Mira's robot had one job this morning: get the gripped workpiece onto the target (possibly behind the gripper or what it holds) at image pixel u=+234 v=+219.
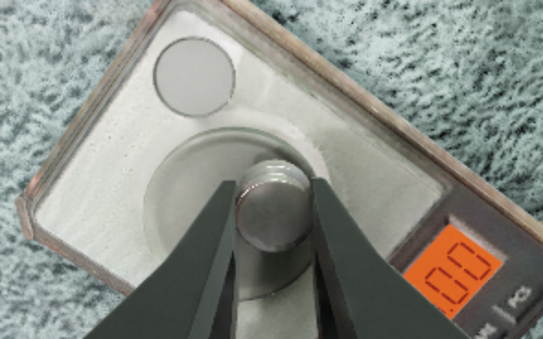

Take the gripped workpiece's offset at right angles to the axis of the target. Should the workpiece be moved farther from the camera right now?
Yes
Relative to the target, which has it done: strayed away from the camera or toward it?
toward
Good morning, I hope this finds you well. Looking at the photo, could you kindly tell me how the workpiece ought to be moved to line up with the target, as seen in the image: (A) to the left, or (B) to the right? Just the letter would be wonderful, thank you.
A
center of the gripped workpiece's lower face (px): (274, 193)
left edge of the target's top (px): (142, 209)
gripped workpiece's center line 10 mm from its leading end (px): (274, 215)
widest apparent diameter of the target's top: 184 px
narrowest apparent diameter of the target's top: 170 px
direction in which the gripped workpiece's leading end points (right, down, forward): [-0.01, -0.28, 0.96]
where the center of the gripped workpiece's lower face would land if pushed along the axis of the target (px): (274, 179)
